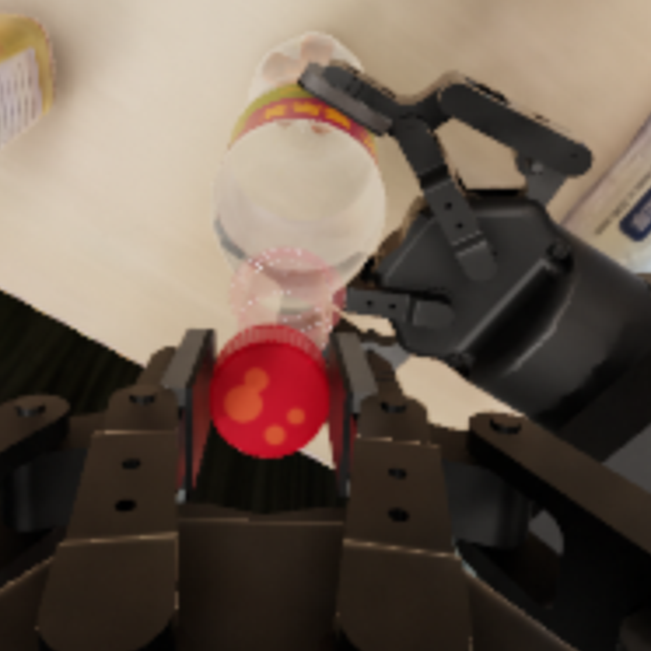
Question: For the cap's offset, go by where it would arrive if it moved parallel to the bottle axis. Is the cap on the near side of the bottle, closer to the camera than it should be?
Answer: No
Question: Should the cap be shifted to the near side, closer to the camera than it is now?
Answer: Yes
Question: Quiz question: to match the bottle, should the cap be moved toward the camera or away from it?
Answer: Toward it
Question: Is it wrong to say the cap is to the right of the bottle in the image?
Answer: Yes
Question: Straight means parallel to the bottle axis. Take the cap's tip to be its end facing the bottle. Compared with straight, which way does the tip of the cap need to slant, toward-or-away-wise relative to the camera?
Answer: Toward the camera
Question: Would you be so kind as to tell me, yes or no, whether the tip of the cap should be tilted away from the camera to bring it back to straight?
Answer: No
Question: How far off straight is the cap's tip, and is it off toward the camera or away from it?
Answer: 22°, away from the camera
